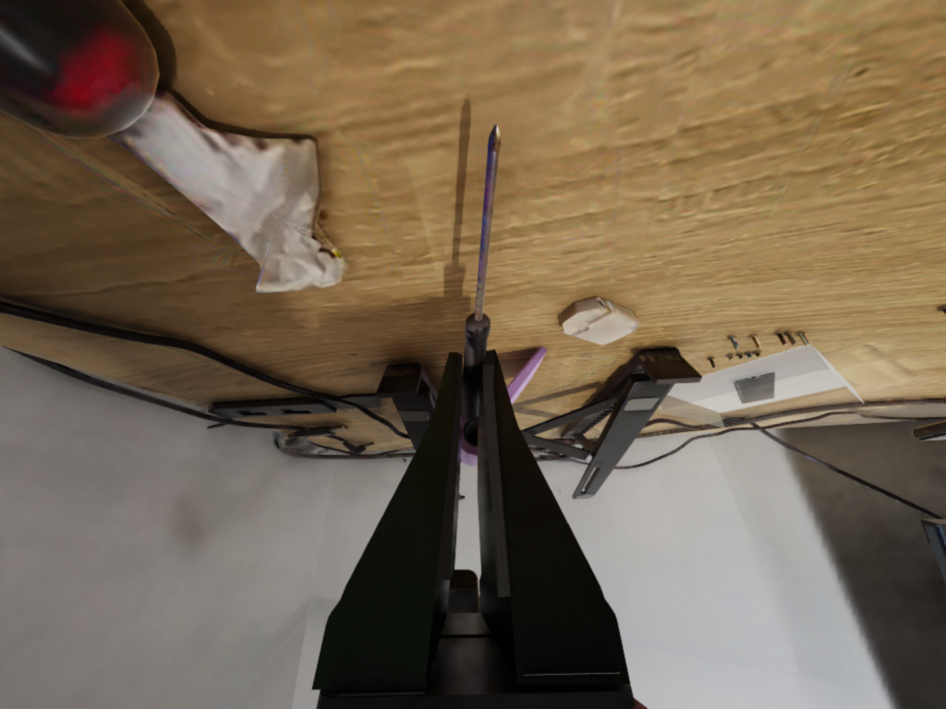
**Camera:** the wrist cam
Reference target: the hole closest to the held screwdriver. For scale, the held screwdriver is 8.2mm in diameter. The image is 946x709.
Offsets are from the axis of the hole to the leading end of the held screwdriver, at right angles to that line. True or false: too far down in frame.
False
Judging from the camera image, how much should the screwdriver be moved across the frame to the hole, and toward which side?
4.6 mm toward the right
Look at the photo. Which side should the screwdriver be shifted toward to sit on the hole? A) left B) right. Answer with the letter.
B
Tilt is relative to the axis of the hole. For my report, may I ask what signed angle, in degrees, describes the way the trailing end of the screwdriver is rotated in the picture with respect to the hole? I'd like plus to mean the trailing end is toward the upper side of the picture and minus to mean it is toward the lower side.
+12.3°
